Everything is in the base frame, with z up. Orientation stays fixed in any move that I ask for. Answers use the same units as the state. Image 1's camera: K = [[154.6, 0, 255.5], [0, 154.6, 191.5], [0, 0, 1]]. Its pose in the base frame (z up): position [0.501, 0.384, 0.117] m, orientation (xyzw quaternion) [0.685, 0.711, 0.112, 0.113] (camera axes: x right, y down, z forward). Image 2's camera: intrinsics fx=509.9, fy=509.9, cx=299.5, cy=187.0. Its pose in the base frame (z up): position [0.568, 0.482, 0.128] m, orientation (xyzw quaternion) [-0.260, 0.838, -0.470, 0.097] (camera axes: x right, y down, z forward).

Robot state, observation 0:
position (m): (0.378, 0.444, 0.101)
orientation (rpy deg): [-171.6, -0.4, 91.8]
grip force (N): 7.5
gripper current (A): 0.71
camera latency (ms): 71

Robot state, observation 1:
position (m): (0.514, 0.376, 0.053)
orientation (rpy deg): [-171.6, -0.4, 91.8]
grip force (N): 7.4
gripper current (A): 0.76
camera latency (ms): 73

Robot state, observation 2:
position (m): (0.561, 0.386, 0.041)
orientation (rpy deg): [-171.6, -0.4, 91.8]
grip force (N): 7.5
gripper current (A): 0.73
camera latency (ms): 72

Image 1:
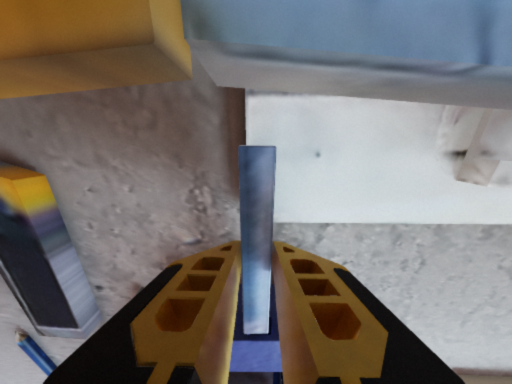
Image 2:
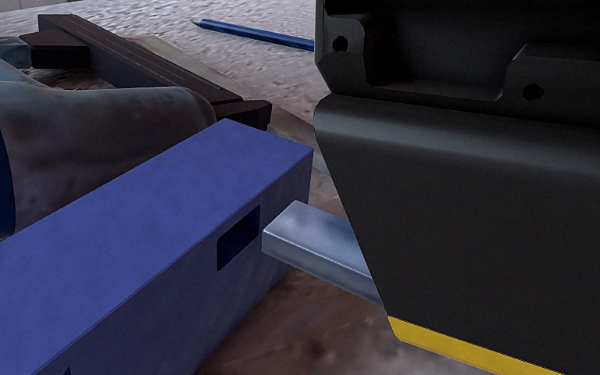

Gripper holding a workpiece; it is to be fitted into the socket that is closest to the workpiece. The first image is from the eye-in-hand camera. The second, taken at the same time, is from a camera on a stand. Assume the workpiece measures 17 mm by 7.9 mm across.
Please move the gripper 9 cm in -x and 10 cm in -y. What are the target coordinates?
(0.471, 0.286, 0.041)
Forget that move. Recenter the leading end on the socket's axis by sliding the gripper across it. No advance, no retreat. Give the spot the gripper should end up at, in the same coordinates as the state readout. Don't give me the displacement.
(0.561, 0.388, 0.033)
